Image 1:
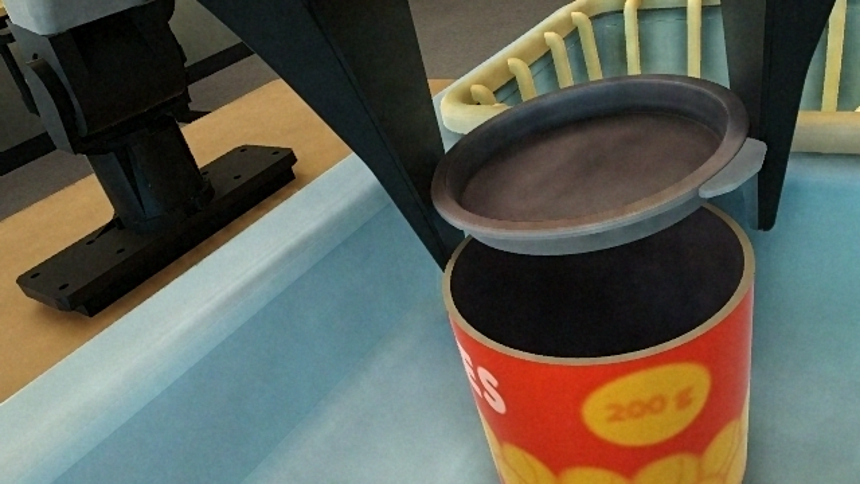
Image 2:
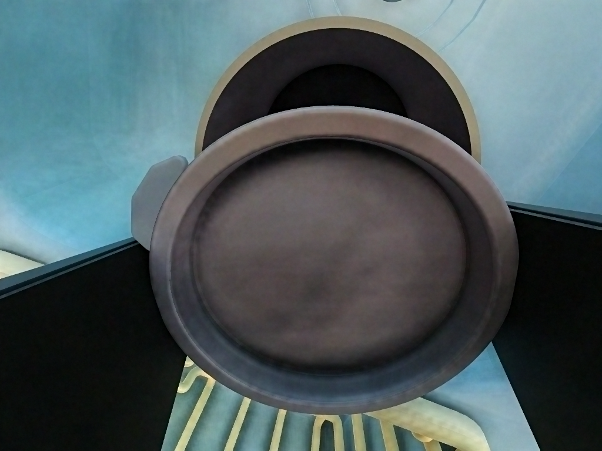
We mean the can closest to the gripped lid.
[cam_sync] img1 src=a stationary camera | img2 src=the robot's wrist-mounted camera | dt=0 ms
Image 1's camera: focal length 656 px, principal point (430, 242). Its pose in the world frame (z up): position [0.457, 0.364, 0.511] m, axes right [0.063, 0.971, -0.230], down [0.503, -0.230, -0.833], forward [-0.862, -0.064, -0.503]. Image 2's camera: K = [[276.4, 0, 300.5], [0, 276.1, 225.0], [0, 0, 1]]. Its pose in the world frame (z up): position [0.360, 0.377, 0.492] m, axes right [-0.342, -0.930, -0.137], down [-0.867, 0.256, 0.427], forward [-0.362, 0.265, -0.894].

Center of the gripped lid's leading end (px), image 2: (325, 275)
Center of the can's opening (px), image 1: (588, 260)
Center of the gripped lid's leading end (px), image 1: (585, 176)
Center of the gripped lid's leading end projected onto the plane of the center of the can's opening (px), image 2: (327, 248)
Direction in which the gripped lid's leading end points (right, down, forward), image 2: [0.05, -0.39, 0.92]
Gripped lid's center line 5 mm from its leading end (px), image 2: (326, 289)

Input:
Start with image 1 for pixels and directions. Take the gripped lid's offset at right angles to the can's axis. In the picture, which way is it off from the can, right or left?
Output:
right

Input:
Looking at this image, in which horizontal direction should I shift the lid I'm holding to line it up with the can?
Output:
To the left.
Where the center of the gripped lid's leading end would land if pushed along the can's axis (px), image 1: (591, 219)
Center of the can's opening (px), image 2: (327, 186)

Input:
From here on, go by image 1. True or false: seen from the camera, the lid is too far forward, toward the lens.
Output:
False
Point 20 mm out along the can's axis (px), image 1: (577, 175)
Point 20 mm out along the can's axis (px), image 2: (320, 224)

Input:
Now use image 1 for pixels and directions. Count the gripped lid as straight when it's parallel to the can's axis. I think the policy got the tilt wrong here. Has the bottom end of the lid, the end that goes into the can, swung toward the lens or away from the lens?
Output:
away

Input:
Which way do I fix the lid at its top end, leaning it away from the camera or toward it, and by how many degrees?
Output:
Away from the camera, 2°
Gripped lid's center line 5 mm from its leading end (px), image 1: (580, 156)

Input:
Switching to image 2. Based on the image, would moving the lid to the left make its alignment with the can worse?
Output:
No

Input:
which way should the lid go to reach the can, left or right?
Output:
left

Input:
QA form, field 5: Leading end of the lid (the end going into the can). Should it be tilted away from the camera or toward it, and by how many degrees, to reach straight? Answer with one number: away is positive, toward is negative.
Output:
-3°

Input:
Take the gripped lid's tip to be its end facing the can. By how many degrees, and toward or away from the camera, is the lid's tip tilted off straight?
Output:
3 degrees, away from the camera.
